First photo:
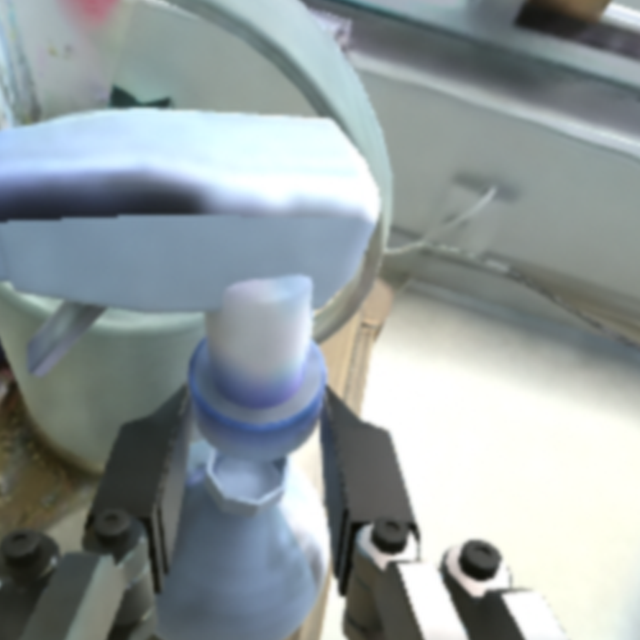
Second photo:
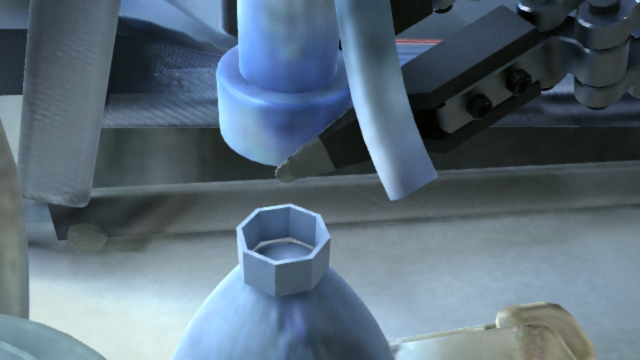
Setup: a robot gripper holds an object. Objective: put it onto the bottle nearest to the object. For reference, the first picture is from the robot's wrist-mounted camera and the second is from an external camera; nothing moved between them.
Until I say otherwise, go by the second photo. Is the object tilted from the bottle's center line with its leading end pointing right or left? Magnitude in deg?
1° left
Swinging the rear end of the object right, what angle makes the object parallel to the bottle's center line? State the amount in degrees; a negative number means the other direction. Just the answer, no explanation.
-1
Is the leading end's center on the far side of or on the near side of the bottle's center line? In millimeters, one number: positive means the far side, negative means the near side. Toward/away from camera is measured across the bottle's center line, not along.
-2.6
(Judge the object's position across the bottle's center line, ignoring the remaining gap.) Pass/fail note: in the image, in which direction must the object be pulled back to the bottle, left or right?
Left
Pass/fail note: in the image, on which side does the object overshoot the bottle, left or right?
Right
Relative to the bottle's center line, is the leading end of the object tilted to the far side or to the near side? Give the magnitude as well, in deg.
7° to the far side
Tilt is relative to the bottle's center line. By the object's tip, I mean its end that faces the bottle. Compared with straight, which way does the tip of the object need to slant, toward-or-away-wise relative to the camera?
Toward the camera
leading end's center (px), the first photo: x=256, y=404
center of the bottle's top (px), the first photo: x=249, y=464
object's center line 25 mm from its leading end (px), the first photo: x=258, y=344
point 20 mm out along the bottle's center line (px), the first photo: x=258, y=435
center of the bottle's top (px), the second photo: x=283, y=232
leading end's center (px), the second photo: x=286, y=124
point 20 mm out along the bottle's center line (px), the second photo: x=283, y=174
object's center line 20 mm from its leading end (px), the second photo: x=288, y=51
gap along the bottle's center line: 36.6 mm
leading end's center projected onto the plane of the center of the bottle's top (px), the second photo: x=286, y=238
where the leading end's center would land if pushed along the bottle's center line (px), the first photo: x=240, y=463
